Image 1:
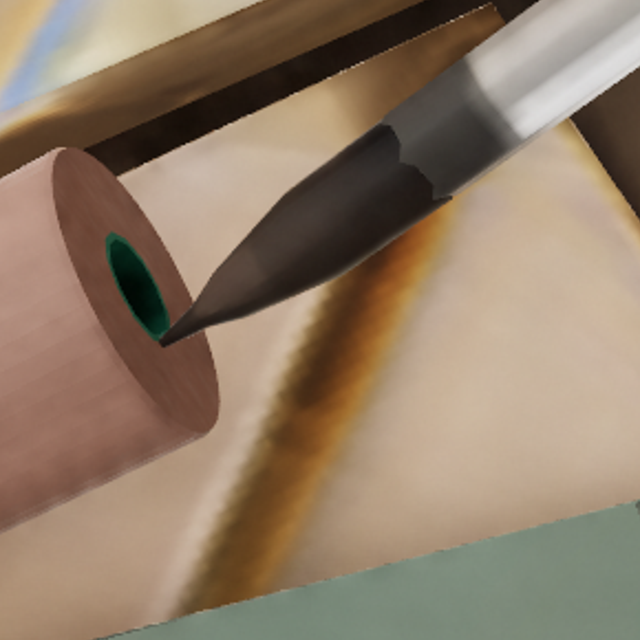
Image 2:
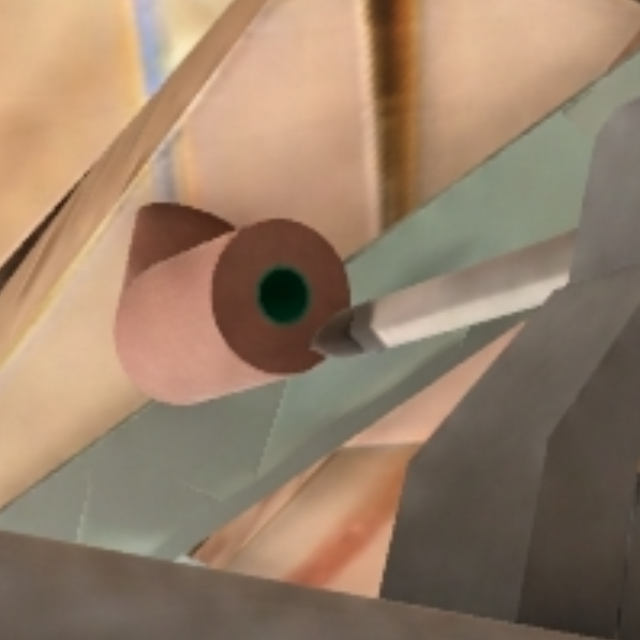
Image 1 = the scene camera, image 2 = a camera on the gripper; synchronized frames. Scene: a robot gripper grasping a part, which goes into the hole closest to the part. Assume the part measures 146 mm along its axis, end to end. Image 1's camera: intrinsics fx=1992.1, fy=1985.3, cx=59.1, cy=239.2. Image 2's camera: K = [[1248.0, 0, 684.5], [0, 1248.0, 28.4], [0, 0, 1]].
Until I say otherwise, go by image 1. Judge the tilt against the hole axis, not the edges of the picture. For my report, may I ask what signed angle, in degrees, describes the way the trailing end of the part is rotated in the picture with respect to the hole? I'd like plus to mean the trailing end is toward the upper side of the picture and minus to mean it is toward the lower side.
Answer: +9°
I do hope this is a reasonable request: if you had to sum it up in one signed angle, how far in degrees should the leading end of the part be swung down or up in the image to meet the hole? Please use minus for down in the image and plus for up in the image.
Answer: +9°
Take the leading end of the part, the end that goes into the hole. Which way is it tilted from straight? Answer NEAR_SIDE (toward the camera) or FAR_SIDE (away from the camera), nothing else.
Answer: FAR_SIDE
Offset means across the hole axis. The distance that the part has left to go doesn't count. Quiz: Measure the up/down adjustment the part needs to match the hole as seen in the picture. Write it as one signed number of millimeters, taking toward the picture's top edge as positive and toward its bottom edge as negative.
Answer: +4.8 mm
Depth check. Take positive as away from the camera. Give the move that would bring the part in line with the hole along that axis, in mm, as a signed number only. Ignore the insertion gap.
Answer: +8.0
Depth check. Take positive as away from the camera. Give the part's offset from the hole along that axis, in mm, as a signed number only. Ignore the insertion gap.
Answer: -8.0
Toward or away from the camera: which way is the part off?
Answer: Toward the camera
